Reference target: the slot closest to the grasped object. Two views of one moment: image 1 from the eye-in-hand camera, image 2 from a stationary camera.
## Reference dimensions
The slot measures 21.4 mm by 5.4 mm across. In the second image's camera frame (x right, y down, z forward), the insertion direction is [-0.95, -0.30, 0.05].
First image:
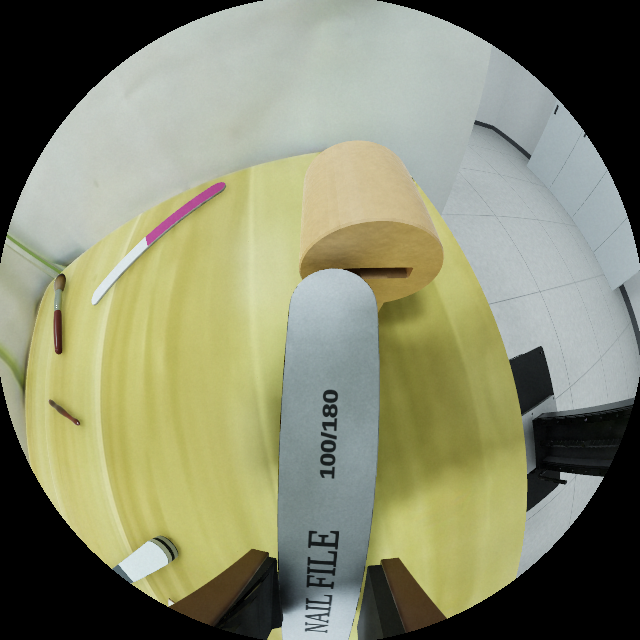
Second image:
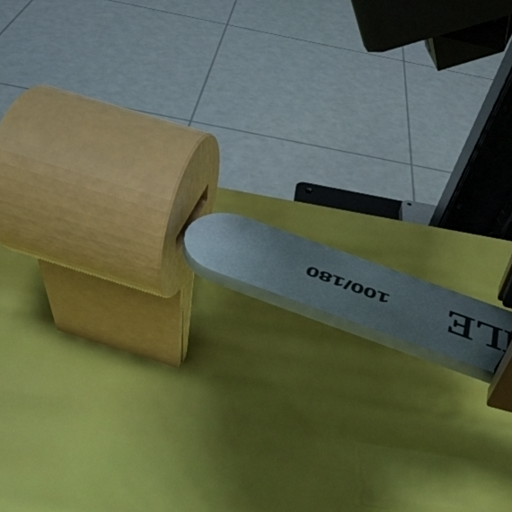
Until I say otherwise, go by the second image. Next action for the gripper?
Swing the grasped object's back end 3 degrees toward the top of the picture, pivoting on its leading end. Move the grasped object 3.5 mm toward the top of the picture and 11.1 mm further from the camera. Then slide it straight in.
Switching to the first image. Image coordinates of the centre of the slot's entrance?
(373, 273)
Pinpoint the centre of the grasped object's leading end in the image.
(333, 271)
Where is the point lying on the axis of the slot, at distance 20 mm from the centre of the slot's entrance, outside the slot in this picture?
(382, 346)
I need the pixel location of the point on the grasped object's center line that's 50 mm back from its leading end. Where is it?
(326, 494)
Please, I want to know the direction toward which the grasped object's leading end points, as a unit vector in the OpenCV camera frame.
[0.04, -0.94, 0.35]
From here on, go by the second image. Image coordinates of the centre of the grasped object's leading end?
(186, 233)
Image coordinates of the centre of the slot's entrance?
(192, 218)
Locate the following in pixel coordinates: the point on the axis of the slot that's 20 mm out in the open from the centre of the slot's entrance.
(273, 242)
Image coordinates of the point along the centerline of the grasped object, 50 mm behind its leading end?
(406, 311)
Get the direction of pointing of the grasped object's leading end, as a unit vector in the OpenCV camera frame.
[-0.94, -0.34, 0.07]
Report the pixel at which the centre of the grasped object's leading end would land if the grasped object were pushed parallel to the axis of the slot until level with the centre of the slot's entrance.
(176, 229)
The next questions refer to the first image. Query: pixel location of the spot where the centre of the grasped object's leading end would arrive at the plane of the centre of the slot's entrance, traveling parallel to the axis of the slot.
(333, 263)
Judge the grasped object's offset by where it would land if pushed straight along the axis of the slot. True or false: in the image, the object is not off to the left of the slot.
False
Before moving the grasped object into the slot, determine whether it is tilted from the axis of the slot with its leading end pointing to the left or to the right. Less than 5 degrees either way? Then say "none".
none
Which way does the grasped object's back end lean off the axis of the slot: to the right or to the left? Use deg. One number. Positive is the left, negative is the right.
3
